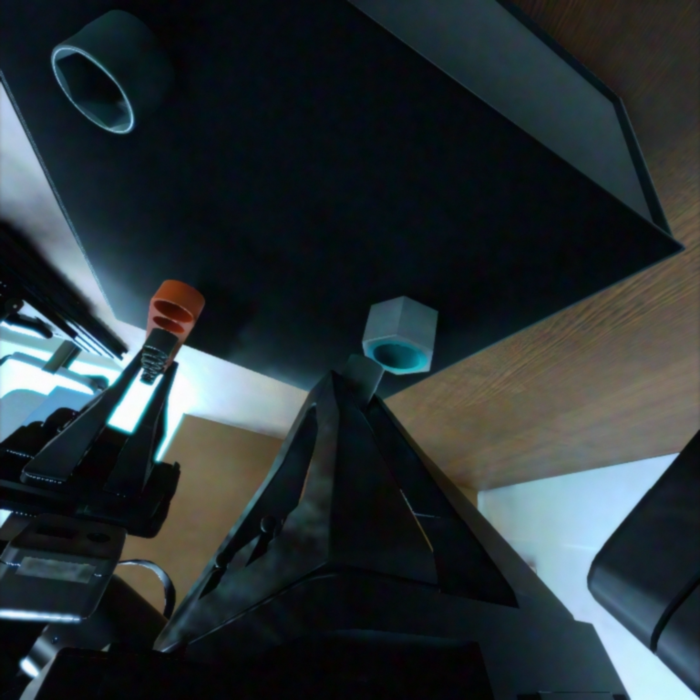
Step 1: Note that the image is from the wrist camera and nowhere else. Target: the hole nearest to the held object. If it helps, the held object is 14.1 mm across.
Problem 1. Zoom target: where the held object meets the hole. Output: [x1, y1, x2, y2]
[300, 270, 450, 420]
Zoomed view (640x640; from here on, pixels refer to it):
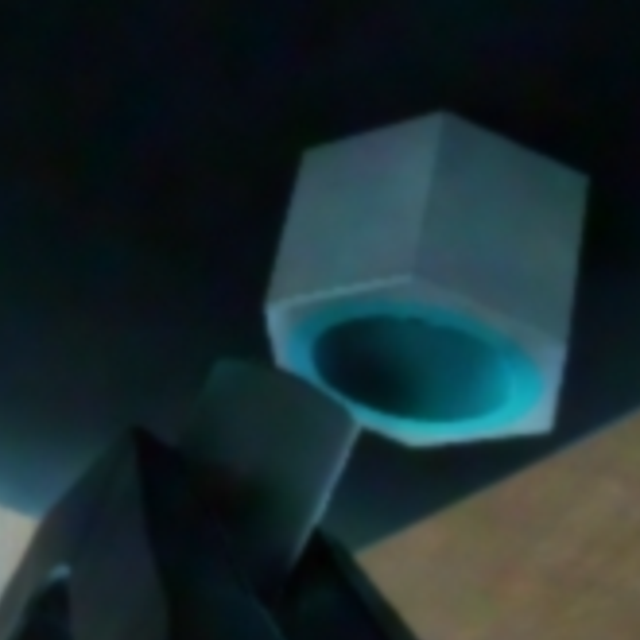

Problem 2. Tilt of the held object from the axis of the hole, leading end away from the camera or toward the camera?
Toward

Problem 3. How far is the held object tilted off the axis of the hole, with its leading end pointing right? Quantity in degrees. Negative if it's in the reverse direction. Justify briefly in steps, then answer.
Leading end at (289, 390)
10 mm back along its center line: (242, 490)
If it were straight, that would be at (266, 490)
The difference has a component of 24.0 px left
At about 11.51 px/mm, that's 24.0 / 11.51 = 2.1 mm
Its back end leans asin(2.1 / 10) = 12° that way, so its leading end points right
So: +12

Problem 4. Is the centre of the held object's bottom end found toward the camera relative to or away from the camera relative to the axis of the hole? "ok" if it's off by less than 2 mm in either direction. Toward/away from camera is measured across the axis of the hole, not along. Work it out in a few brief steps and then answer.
Leading end at (289, 390), hole at (411, 372)
Gap along the axis ≈ 6.6 mm
Pushed straight in, it lands at (304, 328)
Its miss has a component of 20.0 px toward the camera
Scale that way ≈ 5.41 px/mm
Offset = 20.0 / 5.41 = 3.7 mm
So: Toward

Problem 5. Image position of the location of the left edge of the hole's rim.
(311, 350)

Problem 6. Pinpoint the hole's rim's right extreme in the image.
(514, 394)

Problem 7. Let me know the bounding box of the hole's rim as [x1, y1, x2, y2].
[311, 315, 516, 422]

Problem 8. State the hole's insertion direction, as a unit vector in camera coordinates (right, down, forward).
[0.23, -0.84, 0.48]

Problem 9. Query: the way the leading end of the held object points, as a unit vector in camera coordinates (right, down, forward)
[0.43, -0.87, 0.23]

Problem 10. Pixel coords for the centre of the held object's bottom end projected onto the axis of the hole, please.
(400, 433)
